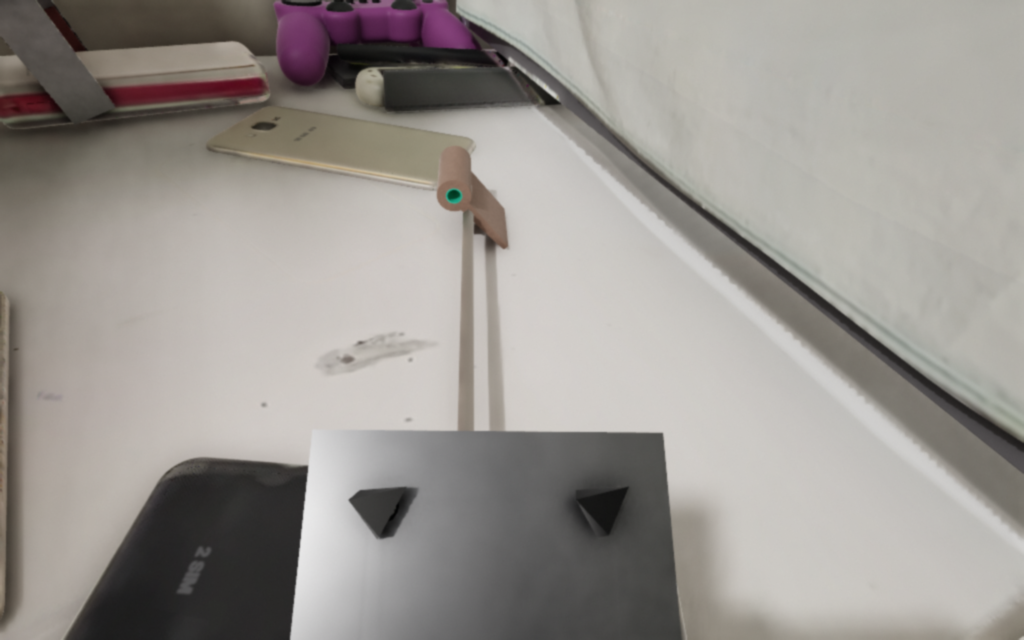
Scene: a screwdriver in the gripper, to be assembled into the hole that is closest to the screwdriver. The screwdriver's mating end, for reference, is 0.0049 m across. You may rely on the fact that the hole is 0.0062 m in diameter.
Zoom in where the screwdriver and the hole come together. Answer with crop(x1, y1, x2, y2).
crop(410, 150, 510, 250)
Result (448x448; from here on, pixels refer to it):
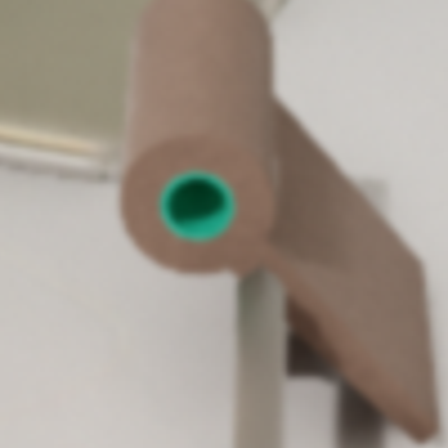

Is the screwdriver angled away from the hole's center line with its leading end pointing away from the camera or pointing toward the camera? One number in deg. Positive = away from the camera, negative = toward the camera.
0

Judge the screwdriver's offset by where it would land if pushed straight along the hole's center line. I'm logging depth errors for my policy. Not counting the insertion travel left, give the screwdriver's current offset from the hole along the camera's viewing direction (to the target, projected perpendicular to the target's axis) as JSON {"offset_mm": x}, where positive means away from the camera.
{"offset_mm": 5.9}

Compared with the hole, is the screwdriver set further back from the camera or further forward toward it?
Further back

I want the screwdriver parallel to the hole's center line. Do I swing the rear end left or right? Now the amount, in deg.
0°

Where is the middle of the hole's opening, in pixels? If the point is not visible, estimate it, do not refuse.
(197,206)

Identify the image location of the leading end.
(260,266)

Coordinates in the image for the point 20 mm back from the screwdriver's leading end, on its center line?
(259,366)

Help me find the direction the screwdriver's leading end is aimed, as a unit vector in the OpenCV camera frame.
[-0.05, -0.63, 0.77]

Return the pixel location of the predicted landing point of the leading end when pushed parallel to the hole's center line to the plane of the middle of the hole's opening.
(260,260)
